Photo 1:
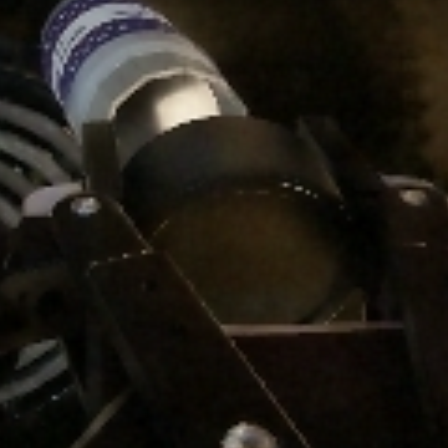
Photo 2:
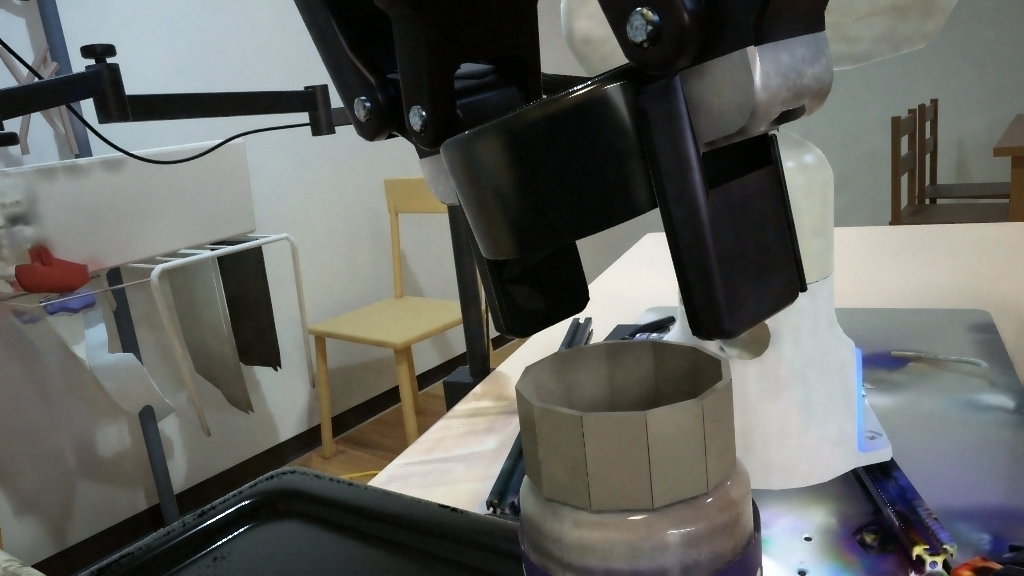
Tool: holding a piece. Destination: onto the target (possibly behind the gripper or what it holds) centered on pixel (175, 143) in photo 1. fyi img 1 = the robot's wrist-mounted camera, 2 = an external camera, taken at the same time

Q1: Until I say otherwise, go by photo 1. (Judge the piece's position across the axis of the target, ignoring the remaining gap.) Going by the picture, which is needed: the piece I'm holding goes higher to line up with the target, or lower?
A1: higher

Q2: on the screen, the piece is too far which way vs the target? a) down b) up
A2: a

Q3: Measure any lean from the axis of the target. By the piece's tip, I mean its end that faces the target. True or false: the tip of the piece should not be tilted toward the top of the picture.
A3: True

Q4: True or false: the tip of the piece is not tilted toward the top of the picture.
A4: False

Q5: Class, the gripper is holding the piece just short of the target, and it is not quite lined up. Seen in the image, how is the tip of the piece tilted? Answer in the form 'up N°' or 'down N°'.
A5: up 12°

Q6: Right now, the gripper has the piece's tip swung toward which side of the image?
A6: Right

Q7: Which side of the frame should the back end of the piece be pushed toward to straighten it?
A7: Right

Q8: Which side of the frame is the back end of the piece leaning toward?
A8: Left
